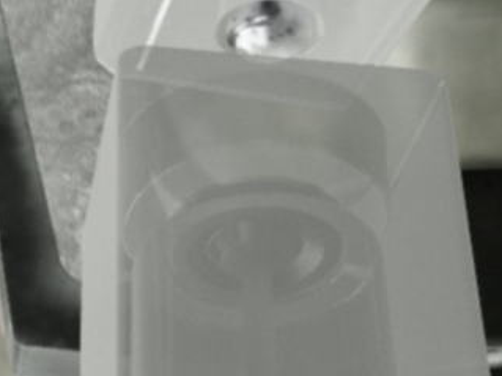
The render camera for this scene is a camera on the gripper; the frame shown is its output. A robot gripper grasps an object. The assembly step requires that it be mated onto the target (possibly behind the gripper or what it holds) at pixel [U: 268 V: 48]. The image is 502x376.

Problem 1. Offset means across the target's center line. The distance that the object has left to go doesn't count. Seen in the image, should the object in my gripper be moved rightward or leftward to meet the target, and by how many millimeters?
Rightward, 2.6 mm
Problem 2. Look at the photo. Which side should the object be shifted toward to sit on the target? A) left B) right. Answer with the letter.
B
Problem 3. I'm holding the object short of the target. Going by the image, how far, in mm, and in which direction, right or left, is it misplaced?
2.6 mm, left
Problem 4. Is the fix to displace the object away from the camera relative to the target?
No
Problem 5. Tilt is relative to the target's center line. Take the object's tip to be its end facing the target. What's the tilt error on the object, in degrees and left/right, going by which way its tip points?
3° left
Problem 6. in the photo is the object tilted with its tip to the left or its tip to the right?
left
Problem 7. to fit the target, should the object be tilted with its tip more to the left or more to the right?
right
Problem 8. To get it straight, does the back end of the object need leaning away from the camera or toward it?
Away from the camera
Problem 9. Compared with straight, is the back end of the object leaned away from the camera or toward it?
Toward the camera
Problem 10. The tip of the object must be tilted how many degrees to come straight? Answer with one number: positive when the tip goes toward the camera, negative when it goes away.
+9°
